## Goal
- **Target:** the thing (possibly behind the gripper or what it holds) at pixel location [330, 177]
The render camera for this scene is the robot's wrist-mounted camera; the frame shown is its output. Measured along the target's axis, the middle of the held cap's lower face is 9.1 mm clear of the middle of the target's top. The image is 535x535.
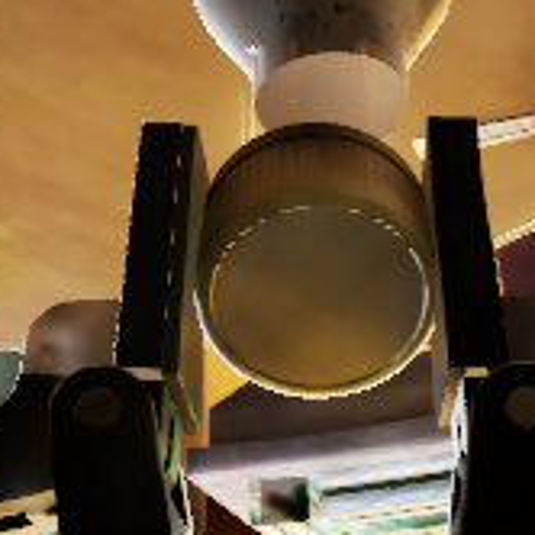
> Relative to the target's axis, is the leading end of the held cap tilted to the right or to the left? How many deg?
0°
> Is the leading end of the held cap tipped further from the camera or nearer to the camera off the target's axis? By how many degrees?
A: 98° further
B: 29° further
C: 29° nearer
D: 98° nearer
B
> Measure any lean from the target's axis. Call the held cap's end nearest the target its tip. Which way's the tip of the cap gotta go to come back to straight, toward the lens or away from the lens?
Toward
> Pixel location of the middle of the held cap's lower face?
(315, 228)
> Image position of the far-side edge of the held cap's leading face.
(321, 323)
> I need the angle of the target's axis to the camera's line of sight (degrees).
54°
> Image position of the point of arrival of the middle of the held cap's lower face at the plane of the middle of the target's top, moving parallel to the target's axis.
(312, 178)
